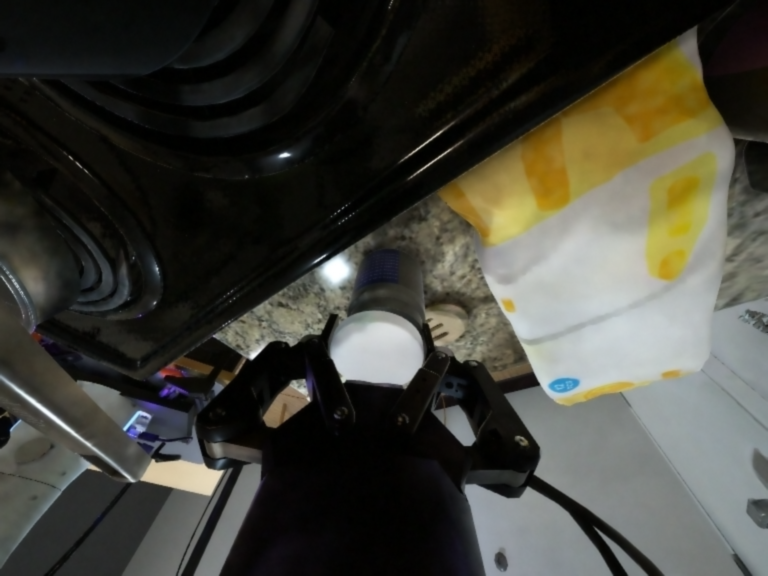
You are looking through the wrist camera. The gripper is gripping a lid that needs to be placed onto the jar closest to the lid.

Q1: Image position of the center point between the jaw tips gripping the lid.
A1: (379, 325)

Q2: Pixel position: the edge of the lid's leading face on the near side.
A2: (381, 310)

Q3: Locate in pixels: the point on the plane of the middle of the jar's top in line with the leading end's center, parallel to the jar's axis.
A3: (379, 335)

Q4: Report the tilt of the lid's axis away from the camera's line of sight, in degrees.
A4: 45

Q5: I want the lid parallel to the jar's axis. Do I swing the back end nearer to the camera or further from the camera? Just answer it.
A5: further

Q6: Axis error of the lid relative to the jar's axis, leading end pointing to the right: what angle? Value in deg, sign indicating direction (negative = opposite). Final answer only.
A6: 0

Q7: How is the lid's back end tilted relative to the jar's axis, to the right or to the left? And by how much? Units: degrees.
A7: 0°

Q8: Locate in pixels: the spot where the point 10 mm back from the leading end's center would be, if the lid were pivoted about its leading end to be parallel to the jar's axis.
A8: (376, 358)

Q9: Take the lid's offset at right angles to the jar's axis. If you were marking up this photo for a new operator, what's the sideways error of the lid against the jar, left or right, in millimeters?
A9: Left, 4.2 mm

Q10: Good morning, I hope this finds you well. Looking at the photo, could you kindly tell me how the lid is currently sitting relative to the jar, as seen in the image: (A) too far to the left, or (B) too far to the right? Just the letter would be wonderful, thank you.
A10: A

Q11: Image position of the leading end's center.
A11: (377, 347)

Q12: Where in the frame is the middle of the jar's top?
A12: (384, 335)

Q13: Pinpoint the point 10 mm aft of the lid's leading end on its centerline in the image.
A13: (376, 357)
